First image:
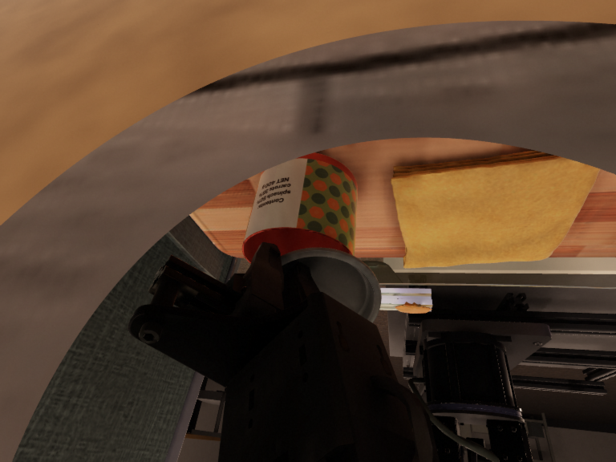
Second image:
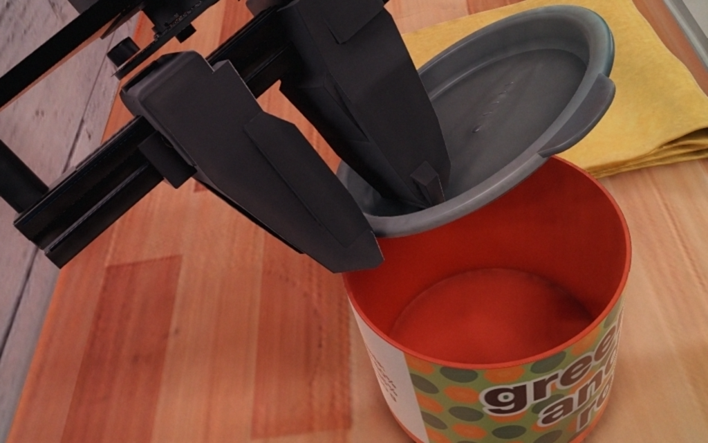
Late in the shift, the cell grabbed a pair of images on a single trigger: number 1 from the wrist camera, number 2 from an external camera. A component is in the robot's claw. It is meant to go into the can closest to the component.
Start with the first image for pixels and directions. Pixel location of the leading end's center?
(316, 295)

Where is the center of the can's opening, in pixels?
(297, 259)

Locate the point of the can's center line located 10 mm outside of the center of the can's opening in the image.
(295, 275)

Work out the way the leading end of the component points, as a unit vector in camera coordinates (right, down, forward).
[0.00, -0.50, 0.87]

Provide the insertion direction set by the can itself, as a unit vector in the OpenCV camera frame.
[0.12, -0.83, 0.54]

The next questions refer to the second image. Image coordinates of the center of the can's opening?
(479, 241)

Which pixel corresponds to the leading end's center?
(472, 134)

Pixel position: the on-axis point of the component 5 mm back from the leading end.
(460, 117)

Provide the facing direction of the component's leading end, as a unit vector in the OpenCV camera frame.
[0.60, 0.66, 0.46]

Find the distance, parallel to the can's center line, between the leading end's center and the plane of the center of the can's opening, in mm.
21 mm

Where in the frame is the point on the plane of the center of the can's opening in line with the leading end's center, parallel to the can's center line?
(479, 199)

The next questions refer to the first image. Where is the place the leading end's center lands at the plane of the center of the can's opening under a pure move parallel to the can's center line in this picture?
(320, 260)

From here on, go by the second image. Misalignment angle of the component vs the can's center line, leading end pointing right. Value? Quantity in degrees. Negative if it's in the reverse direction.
26

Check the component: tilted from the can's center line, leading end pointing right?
yes

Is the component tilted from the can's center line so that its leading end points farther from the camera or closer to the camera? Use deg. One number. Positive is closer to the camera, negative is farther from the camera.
11

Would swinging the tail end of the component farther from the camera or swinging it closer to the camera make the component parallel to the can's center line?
closer

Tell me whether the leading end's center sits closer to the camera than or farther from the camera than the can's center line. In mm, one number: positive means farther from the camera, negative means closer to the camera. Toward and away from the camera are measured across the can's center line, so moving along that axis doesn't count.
13

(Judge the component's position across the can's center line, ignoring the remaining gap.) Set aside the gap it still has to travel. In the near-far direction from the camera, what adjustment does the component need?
Move it nearer the camera.
